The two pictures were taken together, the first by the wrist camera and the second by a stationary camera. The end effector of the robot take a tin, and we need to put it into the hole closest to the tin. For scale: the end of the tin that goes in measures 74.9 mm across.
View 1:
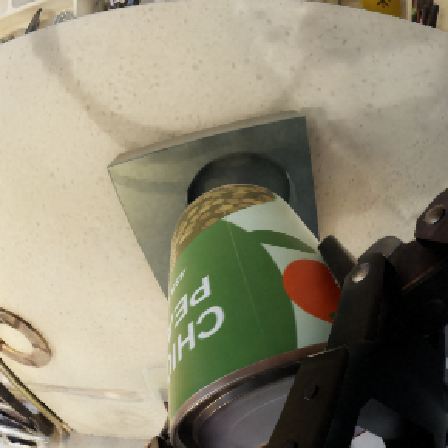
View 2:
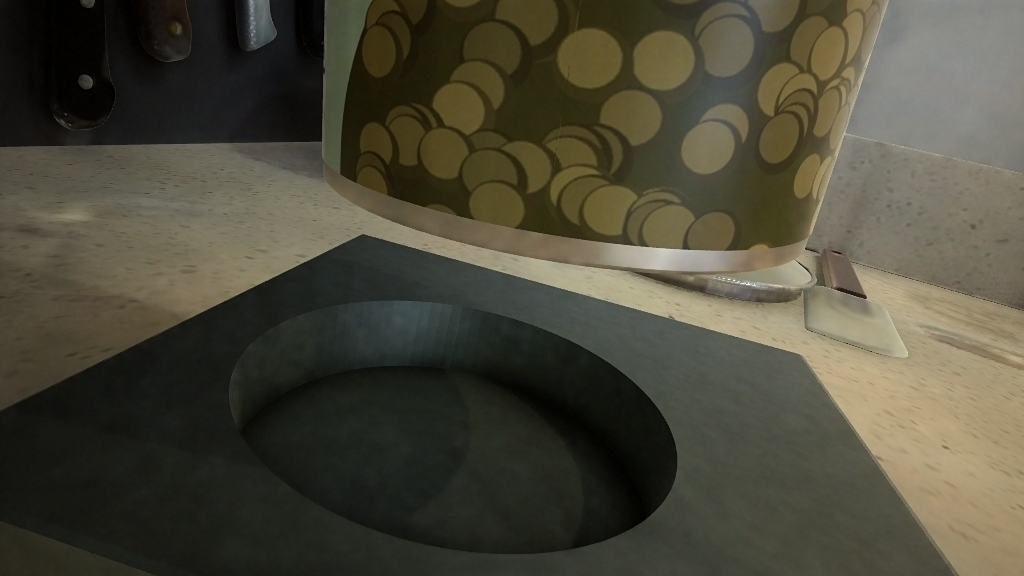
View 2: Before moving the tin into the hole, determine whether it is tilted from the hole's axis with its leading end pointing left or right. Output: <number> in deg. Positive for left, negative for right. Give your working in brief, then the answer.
Leading end at (561, 193)
20 mm back along its center line: (582, 64)
If it were straight, that would be at (593, 66)
The difference has a component of 11.1 px left
At about 6.56 px/mm, that's 11.1 / 6.56 = 1.7 mm
Its rear end leans asin(1.7 / 20) = 5° that way, so its leading end points right
Answer: -5
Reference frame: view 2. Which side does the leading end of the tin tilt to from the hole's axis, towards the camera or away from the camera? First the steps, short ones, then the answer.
If it were straight, the tin would be seen about 81° from end-on
It's seen about 79° from end-on
Its rear end leans 81 - 79 = 2° towards the camera, so its leading end points away from the camera
Answer: Away
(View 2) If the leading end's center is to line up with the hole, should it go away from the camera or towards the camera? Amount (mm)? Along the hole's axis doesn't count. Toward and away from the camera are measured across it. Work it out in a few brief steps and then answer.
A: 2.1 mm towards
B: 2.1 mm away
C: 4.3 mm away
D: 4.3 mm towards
View 2: leading end at (561, 193), hole at (465, 388)
View 1: leading end at (237, 245), hole at (241, 206)
Let g be the gap along the axis, d the offset away from view 2's camera, and s the offset to the right in view 2
s ≈ 8.0 mm
In view 2 it looks 34.0 mm out along the axis: 0.87 g + 0.49 d - 0.02 s = 34.0
In view 1 it looks 21.3 mm out along the axis: 0.45 g + 0.89 d + 0.11 s = 21.3
Solving: g = 36.8 mm, d = 4.3 mm
Answer: D
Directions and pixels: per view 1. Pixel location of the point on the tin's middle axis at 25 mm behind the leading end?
(245, 269)
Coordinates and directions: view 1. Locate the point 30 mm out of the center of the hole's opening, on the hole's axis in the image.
(246, 228)
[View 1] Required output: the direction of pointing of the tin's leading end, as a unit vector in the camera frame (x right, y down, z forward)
[-0.26, -0.43, 0.86]
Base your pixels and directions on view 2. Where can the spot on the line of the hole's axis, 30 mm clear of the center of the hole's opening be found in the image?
(502, 226)
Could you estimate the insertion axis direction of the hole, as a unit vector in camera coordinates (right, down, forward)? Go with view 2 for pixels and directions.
[-0.22, 0.92, 0.32]
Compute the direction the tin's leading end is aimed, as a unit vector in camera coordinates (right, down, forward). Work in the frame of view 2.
[-0.13, 0.92, 0.36]
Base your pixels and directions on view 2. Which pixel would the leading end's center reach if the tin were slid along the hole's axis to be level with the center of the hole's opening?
(511, 386)
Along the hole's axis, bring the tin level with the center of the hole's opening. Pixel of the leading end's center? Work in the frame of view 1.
(232, 215)
